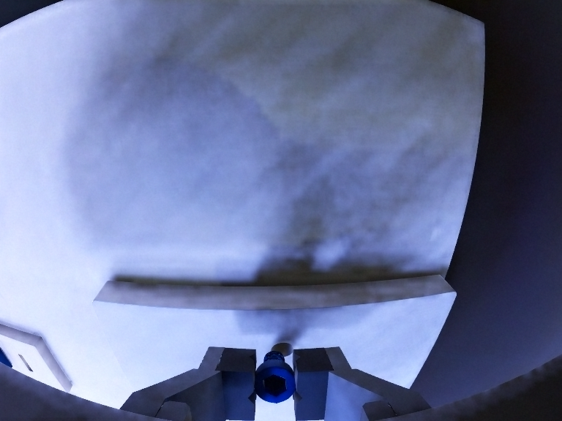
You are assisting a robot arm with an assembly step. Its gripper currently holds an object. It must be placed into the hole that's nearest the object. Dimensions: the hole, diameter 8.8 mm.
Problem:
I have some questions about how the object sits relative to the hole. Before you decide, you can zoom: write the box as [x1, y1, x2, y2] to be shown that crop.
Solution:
[230, 311, 340, 421]
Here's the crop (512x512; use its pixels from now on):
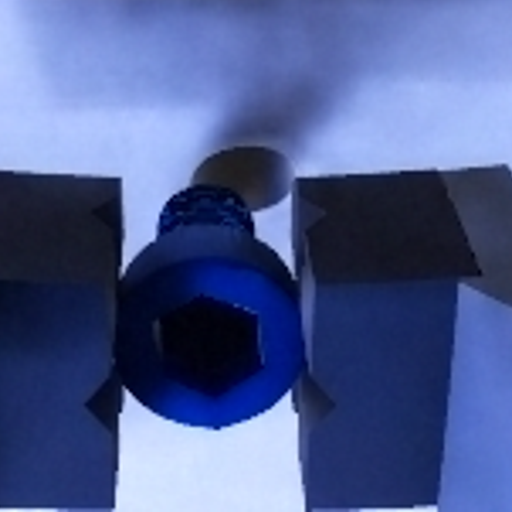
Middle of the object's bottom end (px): (205, 226)
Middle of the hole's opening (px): (244, 181)
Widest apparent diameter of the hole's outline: 105 px
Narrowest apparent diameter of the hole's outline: 65 px
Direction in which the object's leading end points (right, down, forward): [-0.03, 0.24, 0.97]
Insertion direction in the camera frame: [-0.09, -0.36, 0.93]
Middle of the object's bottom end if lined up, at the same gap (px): (248, 212)
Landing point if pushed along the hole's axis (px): (202, 195)

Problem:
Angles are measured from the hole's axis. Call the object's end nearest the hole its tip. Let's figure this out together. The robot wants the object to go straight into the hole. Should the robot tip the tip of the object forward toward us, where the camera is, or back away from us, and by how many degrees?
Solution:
Forward toward us, 35 degrees.

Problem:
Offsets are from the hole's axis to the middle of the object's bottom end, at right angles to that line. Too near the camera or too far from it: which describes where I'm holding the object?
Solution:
Too far from it.

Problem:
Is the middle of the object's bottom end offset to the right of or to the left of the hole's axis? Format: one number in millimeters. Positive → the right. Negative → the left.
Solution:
-3.7

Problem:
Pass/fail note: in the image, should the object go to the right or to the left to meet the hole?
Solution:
To the right
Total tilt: 35°
